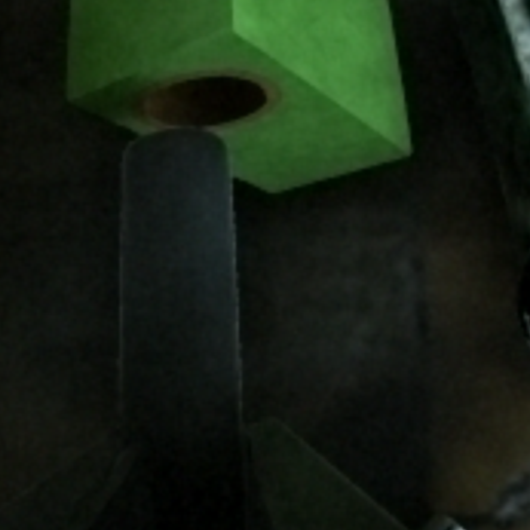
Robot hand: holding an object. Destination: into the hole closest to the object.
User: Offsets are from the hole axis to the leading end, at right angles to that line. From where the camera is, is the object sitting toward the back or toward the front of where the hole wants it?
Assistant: front
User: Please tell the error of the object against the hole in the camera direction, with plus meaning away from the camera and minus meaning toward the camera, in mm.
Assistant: -3.2 mm
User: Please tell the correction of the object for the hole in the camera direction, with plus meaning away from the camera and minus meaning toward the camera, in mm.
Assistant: +3.2 mm
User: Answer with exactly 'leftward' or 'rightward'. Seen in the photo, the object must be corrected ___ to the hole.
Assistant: rightward
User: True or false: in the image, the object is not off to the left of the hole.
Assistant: False
